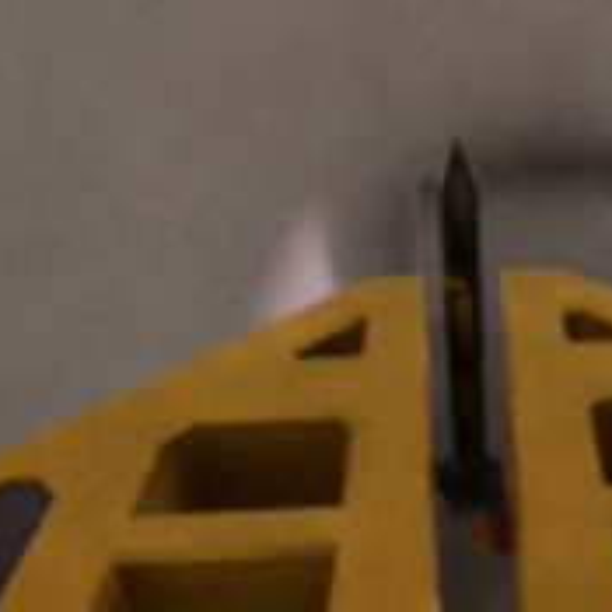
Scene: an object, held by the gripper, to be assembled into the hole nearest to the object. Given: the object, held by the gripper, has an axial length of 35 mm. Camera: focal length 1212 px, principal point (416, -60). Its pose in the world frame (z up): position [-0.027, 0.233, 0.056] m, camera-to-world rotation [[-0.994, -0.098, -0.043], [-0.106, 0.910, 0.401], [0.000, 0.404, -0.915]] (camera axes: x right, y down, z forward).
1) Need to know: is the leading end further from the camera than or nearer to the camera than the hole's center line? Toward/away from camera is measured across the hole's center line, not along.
Nearer
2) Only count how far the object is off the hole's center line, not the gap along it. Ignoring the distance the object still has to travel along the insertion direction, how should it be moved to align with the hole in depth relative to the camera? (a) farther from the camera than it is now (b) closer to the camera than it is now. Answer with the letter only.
a
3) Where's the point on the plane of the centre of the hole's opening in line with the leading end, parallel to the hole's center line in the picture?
(474, 540)
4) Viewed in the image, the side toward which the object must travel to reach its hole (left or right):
Right
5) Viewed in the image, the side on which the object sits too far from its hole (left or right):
Left
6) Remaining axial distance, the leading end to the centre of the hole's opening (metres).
0.006 m
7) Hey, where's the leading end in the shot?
(470, 491)
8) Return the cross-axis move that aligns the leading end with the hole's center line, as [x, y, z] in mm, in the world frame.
[-2.7, -0.5, -1.9]
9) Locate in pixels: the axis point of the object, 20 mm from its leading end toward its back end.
(462, 303)
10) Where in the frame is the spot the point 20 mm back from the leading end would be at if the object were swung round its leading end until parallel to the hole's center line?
(456, 296)
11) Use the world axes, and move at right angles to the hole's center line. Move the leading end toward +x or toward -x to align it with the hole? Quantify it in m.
0.003 m -x
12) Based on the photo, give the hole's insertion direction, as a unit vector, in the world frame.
[-0.18, 0.98, 0.00]
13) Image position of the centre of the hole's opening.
(505, 519)
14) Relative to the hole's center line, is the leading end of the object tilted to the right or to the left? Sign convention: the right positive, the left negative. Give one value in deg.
-1.2
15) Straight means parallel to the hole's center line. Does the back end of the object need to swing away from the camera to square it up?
Yes
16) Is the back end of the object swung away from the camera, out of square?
No
